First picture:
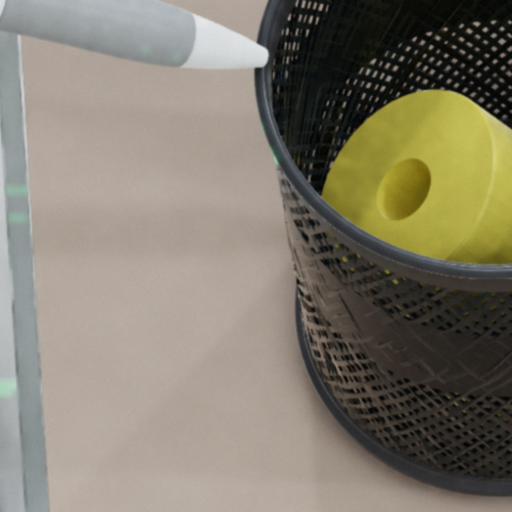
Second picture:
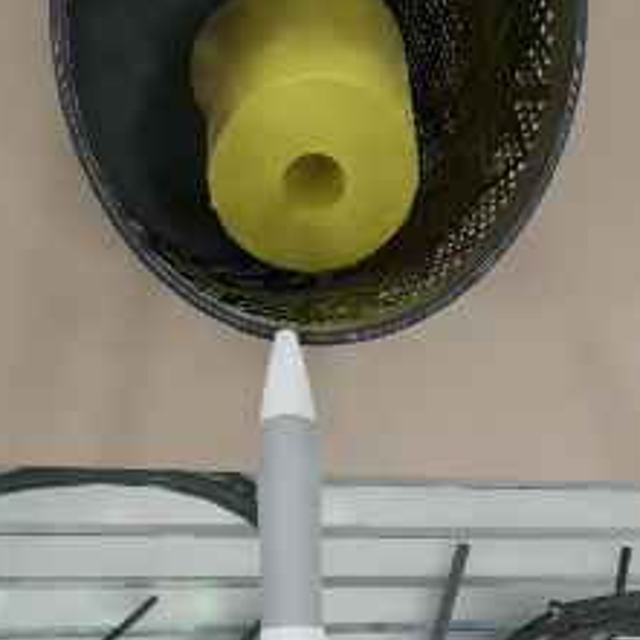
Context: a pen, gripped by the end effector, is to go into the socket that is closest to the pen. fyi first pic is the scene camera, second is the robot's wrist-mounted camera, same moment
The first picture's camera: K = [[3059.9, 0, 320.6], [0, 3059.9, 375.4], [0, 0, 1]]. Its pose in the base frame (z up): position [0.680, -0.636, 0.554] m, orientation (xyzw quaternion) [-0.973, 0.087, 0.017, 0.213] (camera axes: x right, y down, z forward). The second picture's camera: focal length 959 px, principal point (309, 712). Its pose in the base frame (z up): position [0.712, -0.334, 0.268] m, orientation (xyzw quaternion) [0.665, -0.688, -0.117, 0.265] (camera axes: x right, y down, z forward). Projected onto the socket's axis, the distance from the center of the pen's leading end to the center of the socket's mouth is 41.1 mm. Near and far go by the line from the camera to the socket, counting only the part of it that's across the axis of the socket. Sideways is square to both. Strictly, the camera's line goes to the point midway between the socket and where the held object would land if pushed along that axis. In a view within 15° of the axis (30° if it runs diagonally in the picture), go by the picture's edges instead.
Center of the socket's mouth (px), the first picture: (403, 189)
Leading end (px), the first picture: (264, 57)
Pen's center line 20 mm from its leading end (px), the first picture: (160, 34)
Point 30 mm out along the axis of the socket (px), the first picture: (300, 120)
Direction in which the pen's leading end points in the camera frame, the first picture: [0.87, 0.15, 0.48]
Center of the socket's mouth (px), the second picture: (313, 183)
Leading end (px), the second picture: (285, 333)
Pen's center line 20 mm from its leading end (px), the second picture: (288, 450)
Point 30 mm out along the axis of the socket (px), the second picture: (320, 297)
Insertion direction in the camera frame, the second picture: [-0.04, -0.90, 0.43]
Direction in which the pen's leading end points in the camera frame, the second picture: [-0.02, -1.00, 0.04]
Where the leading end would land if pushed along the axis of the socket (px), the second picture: (280, 172)
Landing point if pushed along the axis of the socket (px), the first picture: (407, 155)
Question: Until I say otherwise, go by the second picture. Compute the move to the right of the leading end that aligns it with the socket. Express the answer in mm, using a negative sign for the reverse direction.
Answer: 6
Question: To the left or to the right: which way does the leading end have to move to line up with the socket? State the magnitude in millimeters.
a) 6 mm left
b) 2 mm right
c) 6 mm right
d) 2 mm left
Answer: c
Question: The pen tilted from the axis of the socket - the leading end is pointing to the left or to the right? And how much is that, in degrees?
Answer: 1.4 degrees right
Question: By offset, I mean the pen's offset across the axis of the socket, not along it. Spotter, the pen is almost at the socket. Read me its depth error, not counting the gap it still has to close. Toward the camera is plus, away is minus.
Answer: +3 mm
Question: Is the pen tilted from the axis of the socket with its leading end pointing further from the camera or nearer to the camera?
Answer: Nearer
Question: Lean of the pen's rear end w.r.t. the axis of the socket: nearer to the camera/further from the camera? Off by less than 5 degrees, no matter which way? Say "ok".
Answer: Further
